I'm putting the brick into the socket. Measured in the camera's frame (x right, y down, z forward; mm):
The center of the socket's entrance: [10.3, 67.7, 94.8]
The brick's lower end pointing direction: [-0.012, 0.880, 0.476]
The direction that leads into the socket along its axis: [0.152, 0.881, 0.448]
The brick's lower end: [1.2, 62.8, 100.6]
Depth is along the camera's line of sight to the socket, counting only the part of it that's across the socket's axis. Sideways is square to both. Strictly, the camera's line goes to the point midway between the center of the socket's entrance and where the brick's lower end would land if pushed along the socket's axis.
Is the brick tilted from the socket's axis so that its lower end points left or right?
left
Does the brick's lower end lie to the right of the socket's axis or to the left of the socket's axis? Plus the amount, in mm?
left, 7.4 mm
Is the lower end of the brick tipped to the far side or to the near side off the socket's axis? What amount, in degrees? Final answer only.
far side, 3°
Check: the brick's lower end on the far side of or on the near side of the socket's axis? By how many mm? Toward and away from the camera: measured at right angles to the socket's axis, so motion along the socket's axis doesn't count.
far side, 8.7 mm
